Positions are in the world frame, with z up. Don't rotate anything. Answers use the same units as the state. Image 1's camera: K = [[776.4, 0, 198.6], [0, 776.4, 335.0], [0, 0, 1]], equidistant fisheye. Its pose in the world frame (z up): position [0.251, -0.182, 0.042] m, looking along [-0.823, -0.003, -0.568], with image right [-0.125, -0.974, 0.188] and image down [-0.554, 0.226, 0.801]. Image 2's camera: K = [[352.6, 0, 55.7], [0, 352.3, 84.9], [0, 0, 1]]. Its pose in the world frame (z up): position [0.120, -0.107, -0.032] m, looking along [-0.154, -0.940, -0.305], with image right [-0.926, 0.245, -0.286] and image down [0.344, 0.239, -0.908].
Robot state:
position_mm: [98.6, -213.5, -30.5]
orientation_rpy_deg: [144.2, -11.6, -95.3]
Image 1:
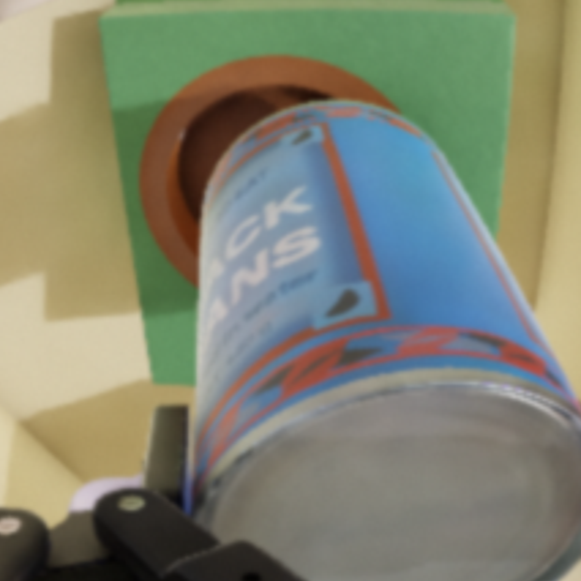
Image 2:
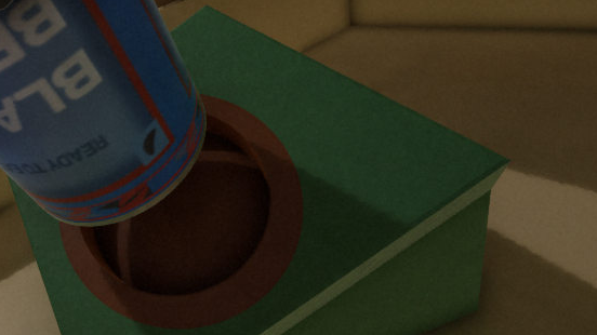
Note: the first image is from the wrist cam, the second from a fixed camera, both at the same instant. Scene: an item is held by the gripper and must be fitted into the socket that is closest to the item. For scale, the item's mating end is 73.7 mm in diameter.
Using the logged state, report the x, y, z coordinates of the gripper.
[98.6, -213.5, -30.5]
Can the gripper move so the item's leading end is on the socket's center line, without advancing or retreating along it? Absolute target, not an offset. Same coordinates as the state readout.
[94.4, -197.5, -34.8]
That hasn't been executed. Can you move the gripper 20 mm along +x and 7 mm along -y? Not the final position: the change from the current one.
[20.0, -7.0, 0.0]
